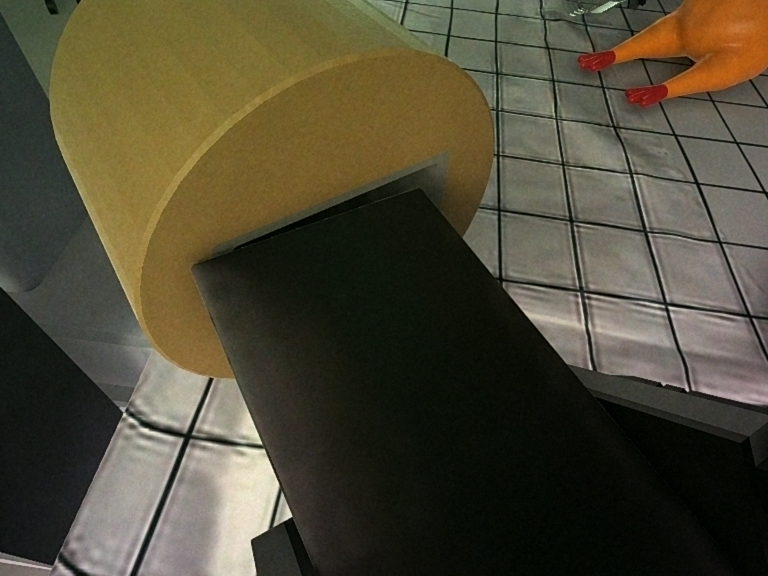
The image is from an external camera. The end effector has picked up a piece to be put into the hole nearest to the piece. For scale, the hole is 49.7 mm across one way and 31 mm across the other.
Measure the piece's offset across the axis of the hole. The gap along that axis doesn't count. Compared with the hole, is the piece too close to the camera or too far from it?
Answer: Too close
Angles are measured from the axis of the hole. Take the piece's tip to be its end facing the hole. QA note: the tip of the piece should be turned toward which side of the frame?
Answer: Left
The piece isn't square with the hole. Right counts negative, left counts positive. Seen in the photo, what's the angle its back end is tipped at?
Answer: 5°
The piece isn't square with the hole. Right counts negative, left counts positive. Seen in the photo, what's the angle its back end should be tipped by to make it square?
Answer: -5°
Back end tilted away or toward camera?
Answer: toward
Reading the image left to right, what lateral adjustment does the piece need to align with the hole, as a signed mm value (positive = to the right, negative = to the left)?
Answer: +7.0 mm
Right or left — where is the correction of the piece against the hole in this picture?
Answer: Right
